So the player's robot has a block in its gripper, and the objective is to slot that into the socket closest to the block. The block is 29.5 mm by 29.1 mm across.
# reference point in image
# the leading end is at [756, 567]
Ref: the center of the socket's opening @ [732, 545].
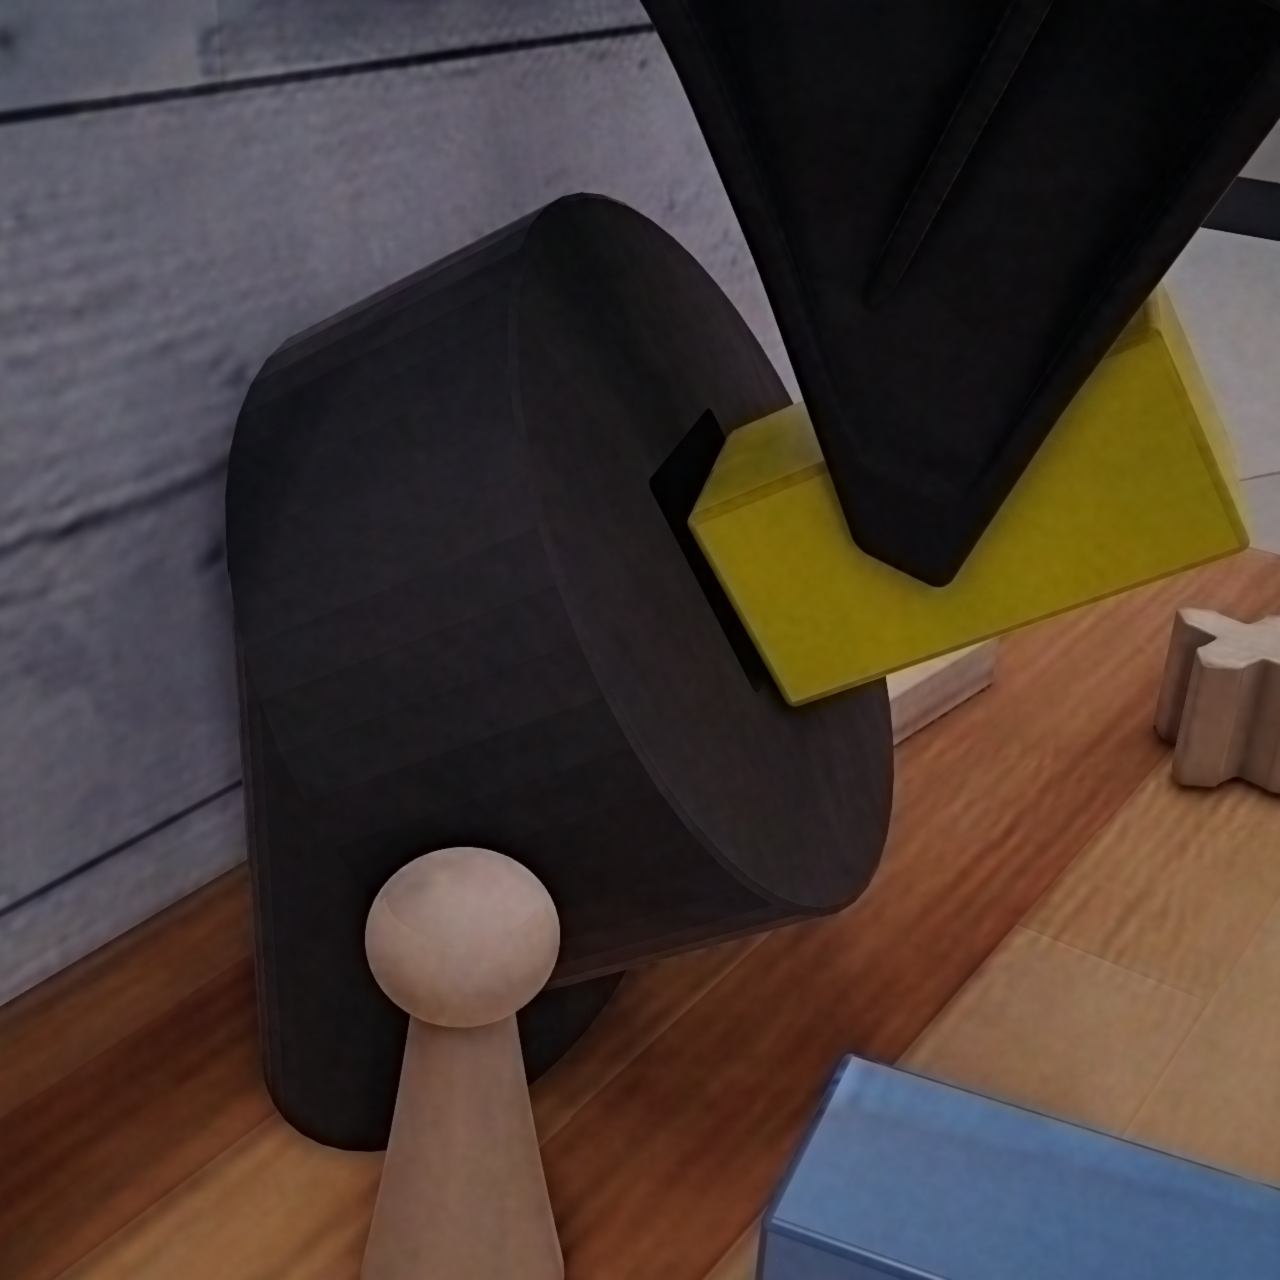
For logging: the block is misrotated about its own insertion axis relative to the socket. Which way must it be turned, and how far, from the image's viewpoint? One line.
clockwise 5 degrees
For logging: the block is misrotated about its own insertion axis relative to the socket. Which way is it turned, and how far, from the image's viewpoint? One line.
counterclockwise 5 degrees
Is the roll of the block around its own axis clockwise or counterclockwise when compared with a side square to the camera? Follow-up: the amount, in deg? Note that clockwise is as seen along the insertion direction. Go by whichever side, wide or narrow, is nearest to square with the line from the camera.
21° counterclockwise
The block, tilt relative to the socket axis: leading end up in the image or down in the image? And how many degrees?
1° down
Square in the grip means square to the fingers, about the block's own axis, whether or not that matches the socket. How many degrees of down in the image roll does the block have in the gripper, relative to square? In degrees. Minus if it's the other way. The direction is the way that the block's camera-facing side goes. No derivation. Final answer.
1
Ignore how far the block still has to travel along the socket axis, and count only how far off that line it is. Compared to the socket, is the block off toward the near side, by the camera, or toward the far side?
Toward the far side, 3 mm.
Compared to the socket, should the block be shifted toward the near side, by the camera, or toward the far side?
Toward the near side, 3 mm.
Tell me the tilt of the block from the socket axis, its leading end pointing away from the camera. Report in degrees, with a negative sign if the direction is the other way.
-1
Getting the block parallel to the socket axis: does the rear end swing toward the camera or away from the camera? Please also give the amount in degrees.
1° toward
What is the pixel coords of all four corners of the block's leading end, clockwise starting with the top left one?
[725, 430], [819, 606], [788, 713], [681, 521]
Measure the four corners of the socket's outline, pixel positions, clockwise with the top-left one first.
[709, 405], [805, 598], [756, 696], [647, 482]
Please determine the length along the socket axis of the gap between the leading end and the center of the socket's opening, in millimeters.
1
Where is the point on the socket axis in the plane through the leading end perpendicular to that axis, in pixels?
[736, 543]
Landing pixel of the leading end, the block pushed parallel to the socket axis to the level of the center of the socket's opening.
[751, 569]
